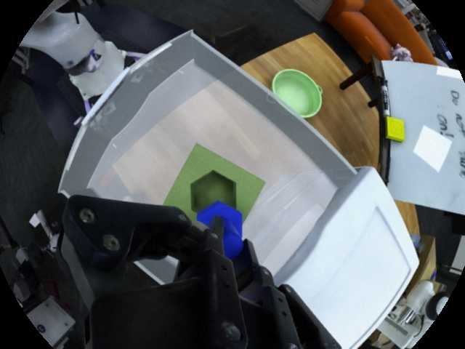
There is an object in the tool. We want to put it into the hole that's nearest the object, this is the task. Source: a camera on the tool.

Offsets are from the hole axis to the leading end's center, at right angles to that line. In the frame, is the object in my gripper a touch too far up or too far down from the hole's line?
down
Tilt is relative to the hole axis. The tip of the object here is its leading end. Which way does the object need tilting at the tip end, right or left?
Right
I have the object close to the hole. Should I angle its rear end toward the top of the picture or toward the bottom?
Top
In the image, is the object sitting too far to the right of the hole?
Yes
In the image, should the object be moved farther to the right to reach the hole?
No
